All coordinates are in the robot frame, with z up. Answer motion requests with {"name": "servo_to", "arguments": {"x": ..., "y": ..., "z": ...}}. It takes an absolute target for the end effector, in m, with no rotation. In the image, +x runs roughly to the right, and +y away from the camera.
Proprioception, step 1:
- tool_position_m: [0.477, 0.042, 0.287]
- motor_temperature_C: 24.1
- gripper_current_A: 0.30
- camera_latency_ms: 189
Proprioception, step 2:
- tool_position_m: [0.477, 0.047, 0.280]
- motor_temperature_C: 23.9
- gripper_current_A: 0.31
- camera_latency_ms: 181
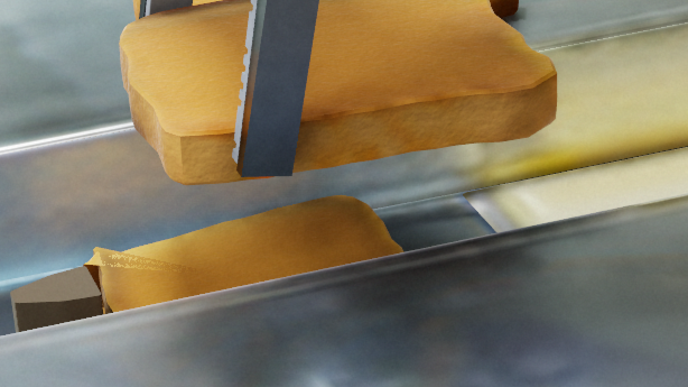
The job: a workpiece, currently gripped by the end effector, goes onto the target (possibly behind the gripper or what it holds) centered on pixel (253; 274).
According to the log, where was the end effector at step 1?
[0.477, 0.042, 0.287]
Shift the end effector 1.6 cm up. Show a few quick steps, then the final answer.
Now at [0.477, 0.047, 0.280]
Move by [0.000, 0.000, 0.016]
x: 0.477 + 0.000 = 0.477
y: 0.047 + 0.000 = 0.047
z: 0.280 + 0.016 = 0.296
=> {"name": "servo_to", "arguments": {"x": 0.477, "y": 0.047, "z": 0.296}}
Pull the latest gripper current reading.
0.31 A
